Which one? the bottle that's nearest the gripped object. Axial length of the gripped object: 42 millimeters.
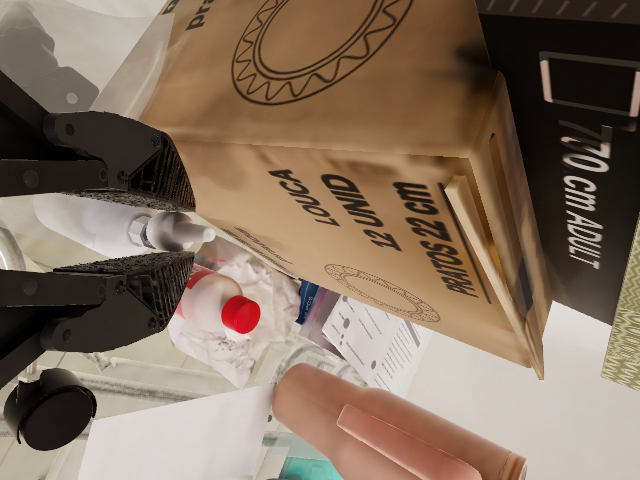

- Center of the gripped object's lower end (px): x=165, y=231
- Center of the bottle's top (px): x=154, y=234
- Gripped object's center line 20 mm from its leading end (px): x=184, y=232
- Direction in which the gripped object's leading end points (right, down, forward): [-0.72, -0.05, 0.70]
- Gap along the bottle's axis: 1.7 mm
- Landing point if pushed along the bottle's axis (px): x=163, y=230
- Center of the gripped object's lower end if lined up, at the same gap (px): x=156, y=235

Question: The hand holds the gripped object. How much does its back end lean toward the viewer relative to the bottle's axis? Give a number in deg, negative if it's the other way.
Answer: 8

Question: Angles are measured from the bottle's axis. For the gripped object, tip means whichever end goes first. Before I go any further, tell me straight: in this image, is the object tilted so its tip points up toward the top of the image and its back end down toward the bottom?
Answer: No

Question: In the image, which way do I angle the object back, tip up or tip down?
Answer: Tip up

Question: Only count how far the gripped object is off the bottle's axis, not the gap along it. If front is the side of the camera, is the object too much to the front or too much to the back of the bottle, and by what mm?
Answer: Too much to the back, 3.7 mm.

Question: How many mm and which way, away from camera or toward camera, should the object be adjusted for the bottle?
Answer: 3.7 mm toward the camera.
